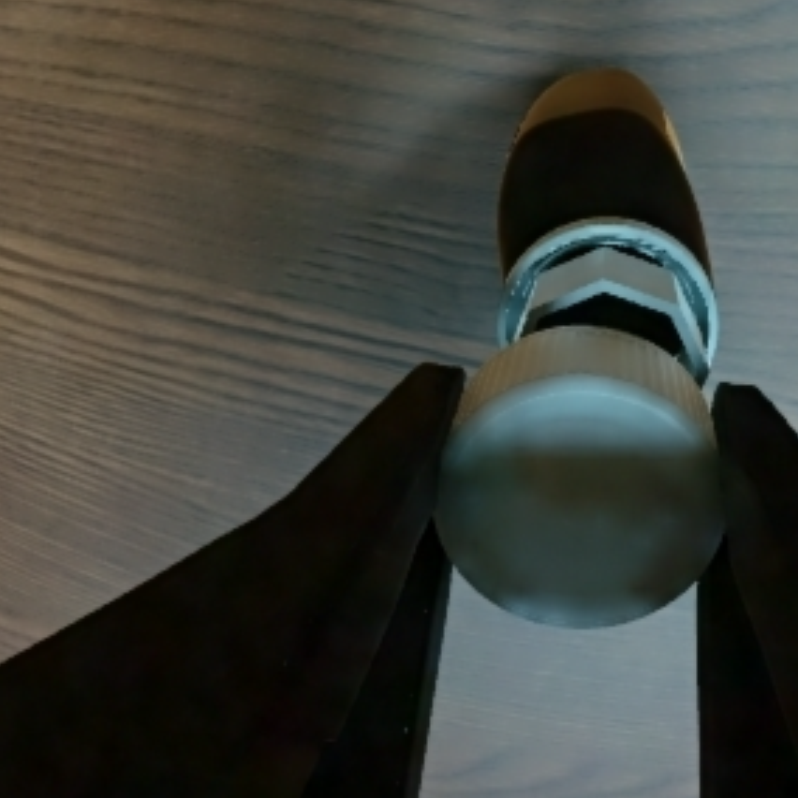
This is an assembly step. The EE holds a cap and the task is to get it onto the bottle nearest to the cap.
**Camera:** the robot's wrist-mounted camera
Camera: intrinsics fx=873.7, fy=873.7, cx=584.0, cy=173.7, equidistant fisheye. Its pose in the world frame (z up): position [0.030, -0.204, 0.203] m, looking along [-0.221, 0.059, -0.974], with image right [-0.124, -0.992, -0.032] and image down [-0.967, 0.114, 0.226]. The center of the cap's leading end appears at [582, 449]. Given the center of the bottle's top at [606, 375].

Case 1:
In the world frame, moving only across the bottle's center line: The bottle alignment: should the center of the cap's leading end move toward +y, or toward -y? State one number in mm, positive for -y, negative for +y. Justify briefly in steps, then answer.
Move to the right ≈ 2.4 mm, along [-0.16, -0.99, 0.00]
Move further from the camera ≈ -5.3 mm, along [-0.99, 0.16, 0.00]
y: 2.4 × -0.99 + -5.3 × 0.16 = -3.2 mm
Final answer: 3.2
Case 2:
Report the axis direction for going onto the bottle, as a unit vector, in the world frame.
[0.00, 0.00, -1.00]
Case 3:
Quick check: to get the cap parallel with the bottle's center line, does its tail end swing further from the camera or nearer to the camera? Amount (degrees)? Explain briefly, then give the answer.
If it were straight, the cap would be seen about 31° from end-on
It's seen about 25° from end-on
Its tail end leans 31 - 25 = 6° nearer to the camera, so its leading end points further from the camera
Final answer: 6 degrees further
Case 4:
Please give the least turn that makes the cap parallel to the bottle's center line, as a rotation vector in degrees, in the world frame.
[-1, -6, 0]
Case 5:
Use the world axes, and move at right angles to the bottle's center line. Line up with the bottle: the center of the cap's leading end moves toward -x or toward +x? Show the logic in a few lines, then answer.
Move to the right ≈ 2.4 mm, along [-0.16, -0.99, 0.00]
Move further from the camera ≈ -5.3 mm, along [-0.99, 0.16, 0.00]
x: 2.4 × -0.16 + -5.3 × -0.99 = 4.9 mm
Final answer: +x
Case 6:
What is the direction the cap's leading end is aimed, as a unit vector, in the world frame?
[-0.11, 0.02, -0.99]
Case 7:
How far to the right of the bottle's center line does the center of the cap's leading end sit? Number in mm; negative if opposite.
-2.4
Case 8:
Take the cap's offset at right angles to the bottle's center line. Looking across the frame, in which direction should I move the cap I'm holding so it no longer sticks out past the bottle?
To the right.
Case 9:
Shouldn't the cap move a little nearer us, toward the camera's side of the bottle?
Yes
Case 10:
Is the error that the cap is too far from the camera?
Yes
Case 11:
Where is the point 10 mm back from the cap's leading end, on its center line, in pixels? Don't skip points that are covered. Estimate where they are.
[580, 489]
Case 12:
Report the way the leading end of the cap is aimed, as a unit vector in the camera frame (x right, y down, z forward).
[0.02, -0.11, 0.99]
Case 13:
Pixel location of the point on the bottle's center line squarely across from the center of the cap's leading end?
[605, 410]
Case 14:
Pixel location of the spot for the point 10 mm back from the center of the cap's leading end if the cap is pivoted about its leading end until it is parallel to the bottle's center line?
[579, 499]
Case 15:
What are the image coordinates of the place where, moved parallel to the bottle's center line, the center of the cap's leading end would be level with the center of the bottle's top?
[585, 413]
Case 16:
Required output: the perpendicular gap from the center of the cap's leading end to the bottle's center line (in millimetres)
5.8
